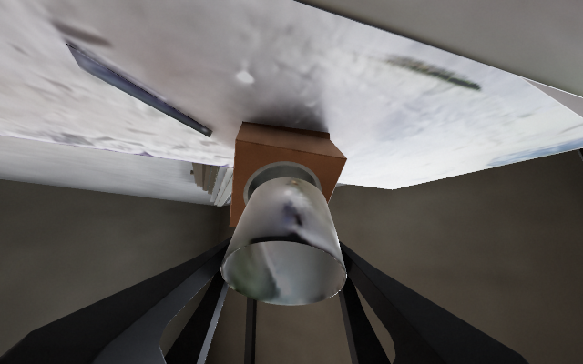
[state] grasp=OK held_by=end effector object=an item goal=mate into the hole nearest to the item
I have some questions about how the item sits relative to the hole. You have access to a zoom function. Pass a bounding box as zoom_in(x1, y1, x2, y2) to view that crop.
zoom_in(190, 110, 410, 330)
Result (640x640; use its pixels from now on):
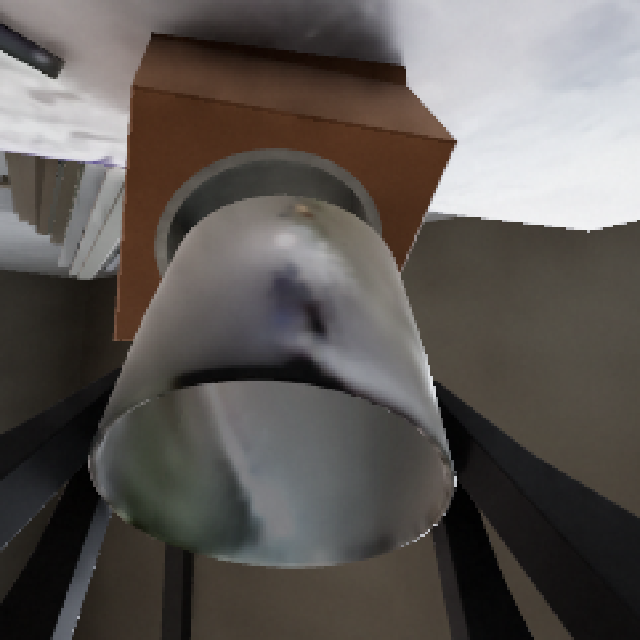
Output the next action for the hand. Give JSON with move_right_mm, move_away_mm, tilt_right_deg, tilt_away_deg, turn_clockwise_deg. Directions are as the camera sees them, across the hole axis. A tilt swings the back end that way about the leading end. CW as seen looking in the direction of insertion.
{"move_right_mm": -2.4, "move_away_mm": 13.8, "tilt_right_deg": 9, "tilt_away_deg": -1, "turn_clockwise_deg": 0}
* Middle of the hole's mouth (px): (272, 251)
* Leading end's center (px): (286, 284)
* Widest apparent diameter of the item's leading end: 224 px
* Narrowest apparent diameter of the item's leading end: 164 px
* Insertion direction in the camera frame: [-0.13, -0.54, 0.83]
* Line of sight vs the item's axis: 44 deg
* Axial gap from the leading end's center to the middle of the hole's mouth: 32.6 mm
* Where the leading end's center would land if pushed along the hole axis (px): (274, 216)
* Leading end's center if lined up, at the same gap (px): (283, 323)
